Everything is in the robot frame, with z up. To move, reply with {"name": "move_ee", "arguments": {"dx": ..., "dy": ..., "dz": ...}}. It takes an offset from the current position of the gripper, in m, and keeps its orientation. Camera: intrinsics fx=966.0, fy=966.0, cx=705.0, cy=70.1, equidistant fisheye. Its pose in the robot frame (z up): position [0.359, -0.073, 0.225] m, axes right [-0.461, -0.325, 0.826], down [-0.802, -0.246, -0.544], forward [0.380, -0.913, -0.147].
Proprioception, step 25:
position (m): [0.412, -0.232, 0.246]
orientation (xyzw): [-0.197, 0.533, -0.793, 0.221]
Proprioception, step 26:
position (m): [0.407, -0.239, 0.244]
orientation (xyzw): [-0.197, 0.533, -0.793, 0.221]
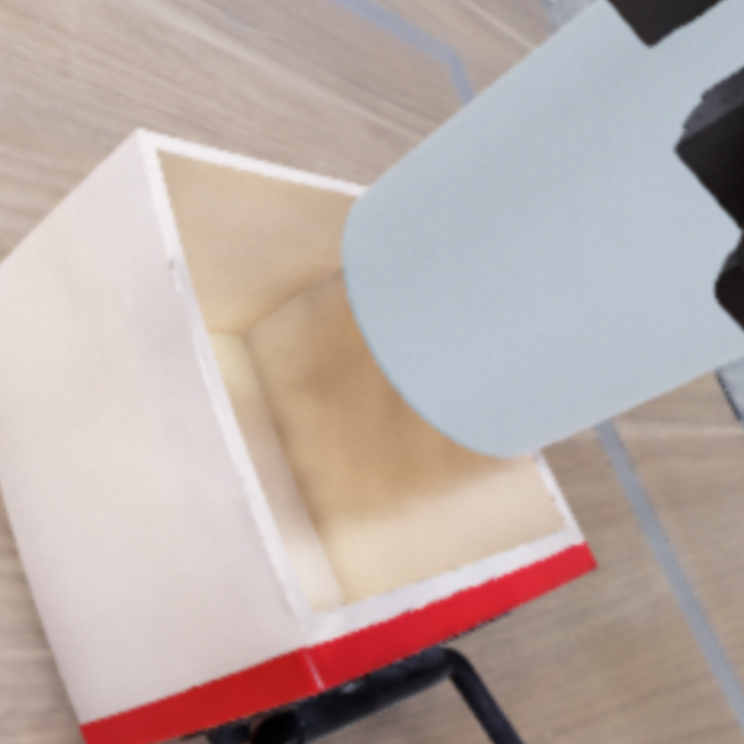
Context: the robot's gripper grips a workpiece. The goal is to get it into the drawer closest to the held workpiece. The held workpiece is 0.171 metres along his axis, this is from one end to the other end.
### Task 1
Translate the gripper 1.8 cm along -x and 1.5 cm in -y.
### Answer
{"name": "move_ee", "arguments": {"dx": -0.018, "dy": -0.015, "dz": 0.000}}
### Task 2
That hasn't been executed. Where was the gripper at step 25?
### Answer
[0.412, -0.232, 0.246]
